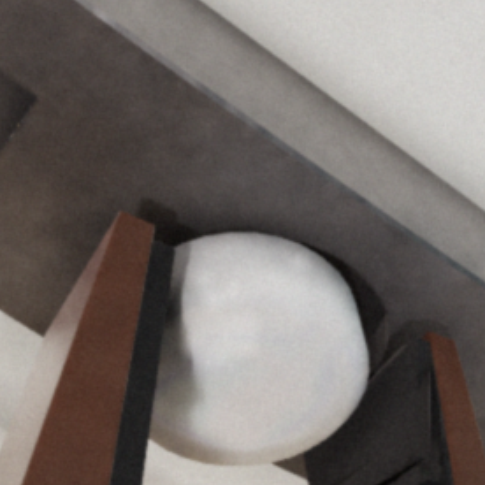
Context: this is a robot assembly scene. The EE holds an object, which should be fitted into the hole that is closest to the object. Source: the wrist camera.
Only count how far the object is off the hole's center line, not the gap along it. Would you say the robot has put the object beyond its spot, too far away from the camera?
No

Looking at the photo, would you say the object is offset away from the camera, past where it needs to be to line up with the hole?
No

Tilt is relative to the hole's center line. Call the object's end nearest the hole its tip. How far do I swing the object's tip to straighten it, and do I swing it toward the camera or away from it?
10°, toward the camera

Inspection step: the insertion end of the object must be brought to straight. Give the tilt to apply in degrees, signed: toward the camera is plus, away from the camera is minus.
10°

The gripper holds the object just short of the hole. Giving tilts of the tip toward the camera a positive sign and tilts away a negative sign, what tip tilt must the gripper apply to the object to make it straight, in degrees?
+10°

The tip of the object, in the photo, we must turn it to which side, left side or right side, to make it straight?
right

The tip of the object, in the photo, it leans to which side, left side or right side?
left

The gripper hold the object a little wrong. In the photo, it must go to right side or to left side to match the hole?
Right side

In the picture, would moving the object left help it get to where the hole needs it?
No
